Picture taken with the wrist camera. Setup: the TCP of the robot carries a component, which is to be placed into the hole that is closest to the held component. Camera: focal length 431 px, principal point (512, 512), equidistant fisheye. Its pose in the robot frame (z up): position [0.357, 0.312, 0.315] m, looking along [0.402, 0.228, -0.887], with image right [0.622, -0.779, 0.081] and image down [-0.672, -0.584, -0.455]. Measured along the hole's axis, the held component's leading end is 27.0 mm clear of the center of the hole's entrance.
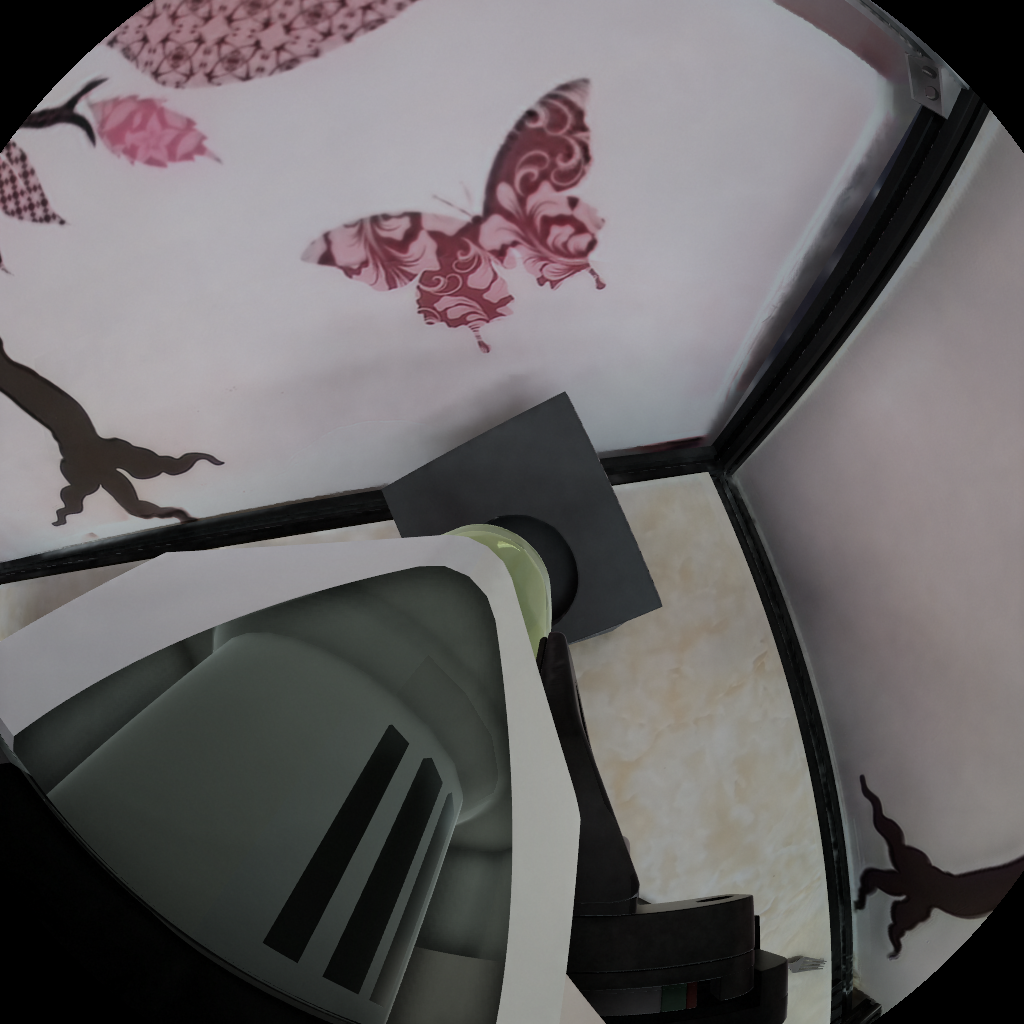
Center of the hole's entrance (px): (516, 576)
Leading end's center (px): (487, 584)
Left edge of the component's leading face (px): (428, 580)
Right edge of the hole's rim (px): (578, 579)
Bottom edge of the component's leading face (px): (491, 638)
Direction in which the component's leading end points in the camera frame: [0.22, -0.27, 0.94]
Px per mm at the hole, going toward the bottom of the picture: 1.8
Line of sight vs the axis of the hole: 19°
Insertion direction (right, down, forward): [0.25, -0.07, 0.97]
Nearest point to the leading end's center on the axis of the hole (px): (502, 588)
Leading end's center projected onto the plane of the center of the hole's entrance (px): (502, 573)

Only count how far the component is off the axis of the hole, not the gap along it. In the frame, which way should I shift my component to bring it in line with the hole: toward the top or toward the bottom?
bottom

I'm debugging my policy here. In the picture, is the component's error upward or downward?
Upward

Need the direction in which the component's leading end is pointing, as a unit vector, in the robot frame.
[0.70, 0.20, -0.69]

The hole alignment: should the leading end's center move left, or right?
Right

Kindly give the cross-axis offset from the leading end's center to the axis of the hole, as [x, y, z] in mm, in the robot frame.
[2.8, -7.0, 1.5]

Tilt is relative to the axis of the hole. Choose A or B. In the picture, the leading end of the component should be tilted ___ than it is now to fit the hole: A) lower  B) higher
A

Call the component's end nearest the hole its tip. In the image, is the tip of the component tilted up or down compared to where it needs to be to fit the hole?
up

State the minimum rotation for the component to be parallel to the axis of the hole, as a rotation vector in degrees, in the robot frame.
[-7, 9, -4]

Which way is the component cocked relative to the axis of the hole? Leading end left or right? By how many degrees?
2° left

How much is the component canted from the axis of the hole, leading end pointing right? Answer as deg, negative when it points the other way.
-2

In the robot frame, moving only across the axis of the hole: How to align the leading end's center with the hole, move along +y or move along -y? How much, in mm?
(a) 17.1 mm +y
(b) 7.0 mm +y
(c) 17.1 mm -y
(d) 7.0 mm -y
d
